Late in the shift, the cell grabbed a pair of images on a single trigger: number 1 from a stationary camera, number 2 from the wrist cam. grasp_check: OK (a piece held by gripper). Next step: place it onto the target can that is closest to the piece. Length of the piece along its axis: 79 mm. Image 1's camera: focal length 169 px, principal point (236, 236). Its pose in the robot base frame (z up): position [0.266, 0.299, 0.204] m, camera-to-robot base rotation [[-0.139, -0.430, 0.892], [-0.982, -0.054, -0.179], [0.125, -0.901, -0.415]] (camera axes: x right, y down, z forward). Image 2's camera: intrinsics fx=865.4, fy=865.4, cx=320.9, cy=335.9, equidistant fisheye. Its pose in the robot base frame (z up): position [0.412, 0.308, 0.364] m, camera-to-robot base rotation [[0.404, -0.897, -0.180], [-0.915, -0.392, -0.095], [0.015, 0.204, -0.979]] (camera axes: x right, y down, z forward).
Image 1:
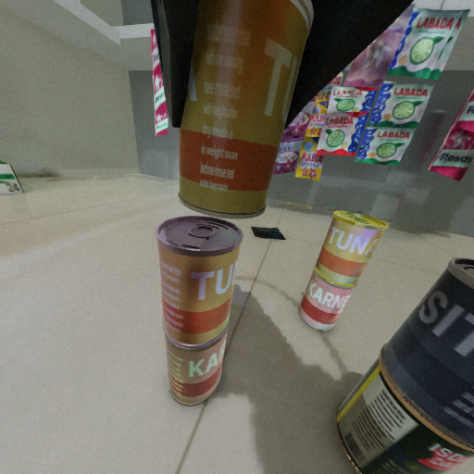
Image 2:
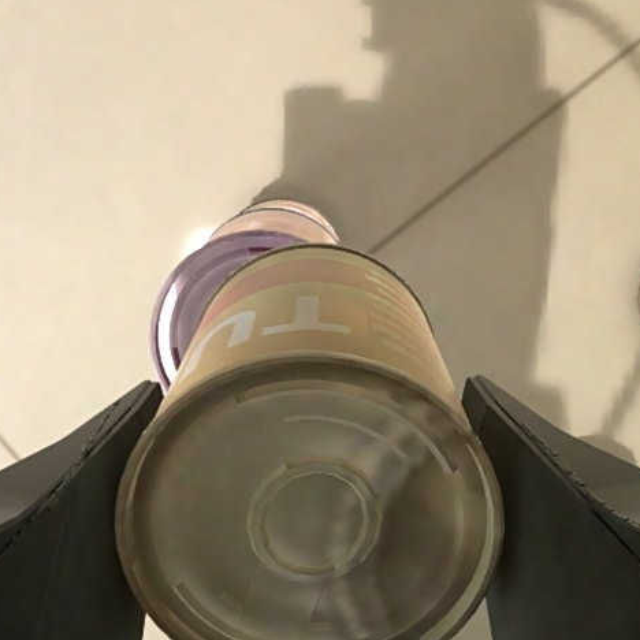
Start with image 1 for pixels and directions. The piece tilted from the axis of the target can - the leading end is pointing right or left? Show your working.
Leading end at (223, 201)
50 mm back along its center line: (235, 102)
If it were straight, that would be at (232, 103)
The difference has a component of 2.7 px right
At about 2.03 px/mm, that's 2.7 / 2.03 = 1.3 mm
Its tail end leans asin(1.3 / 50) = 1° that way, so its leading end points left
Final answer: left
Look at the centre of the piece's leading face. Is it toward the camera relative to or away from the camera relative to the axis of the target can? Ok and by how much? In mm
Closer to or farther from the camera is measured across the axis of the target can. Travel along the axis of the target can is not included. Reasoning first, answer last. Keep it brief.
Image 1: leading end at (223, 201), target can at (201, 229)
Image 2: leading end at (314, 361), target can at (259, 341)
Let g be the gap along the axis, d the offset away from image 1's camera, and s the offset to the right in image 1
s ≈ 12.2 mm
In image 1 it looks 18.2 mm out along the axis: 0.92 g + 0.39 d - 0.02 s = 18.2
In image 2 it looks 1.1 mm out along the axis: 0.22 g - 0.96 d + 0.17 s = 1.1
Solving: g = 17.9 mm, d = 5.1 mm
Final answer: away, 5.1 mm
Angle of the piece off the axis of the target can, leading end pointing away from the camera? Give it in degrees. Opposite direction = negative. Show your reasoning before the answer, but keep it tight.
If it were straight, the piece would be seen about 77° from end-on
It's seen about 72° from end-on
Its tail end leans 77 - 72 = 5° toward the camera, so its leading end points away from the camera
Final answer: 5
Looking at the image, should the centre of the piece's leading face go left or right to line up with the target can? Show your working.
Leading end at (223, 201), target can at (201, 229)
Gap along the axis ≈ 17.9 mm
Pushed straight on, it lands at (220, 227)
Its miss has a component of 18.8 px right
Scale that way ≈ 1.54 px/mm
Offset = 18.8 / 1.54 = 12.2 mm
Final answer: left
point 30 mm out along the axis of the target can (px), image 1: (203, 180)
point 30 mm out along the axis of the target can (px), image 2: (251, 372)
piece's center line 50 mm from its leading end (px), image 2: (312, 458)
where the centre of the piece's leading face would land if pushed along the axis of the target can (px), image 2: (313, 344)
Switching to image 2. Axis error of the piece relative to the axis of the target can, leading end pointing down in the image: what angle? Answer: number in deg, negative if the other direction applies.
-5
